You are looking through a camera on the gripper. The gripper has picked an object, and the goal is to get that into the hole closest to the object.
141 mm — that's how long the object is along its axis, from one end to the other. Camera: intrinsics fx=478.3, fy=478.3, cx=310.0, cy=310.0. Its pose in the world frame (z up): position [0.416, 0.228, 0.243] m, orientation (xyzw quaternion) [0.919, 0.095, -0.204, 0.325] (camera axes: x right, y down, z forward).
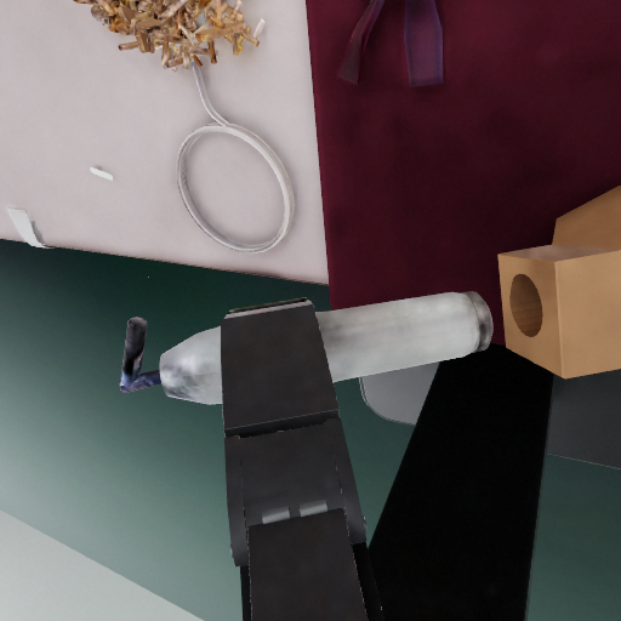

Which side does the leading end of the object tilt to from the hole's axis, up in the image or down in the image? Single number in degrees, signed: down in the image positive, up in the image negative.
0.1
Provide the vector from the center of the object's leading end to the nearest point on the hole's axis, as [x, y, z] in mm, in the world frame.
[-3.7, -3.5, -6.4]
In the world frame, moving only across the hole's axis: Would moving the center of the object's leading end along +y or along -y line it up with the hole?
-y
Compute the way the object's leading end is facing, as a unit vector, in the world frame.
[0.82, 0.14, -0.56]
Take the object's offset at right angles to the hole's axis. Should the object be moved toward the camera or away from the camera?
away from the camera
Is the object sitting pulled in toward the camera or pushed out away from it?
Pulled in toward the camera, 8 mm.
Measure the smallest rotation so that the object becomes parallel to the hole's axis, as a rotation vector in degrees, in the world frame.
[0, 0, 0]
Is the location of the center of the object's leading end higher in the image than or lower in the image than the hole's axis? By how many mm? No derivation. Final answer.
3 mm lower
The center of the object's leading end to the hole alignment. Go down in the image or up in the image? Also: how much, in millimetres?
3 mm up
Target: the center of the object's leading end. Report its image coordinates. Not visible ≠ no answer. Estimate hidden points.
[483, 319]
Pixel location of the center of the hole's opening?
[525, 305]
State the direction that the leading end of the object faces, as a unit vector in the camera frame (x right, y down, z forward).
[0.98, -0.17, 0.05]
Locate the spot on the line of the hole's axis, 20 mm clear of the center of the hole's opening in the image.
[477, 313]
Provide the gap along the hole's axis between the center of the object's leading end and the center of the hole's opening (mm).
21
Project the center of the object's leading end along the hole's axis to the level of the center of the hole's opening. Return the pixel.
[535, 310]
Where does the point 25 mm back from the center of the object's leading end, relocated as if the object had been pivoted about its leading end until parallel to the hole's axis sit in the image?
[420, 330]
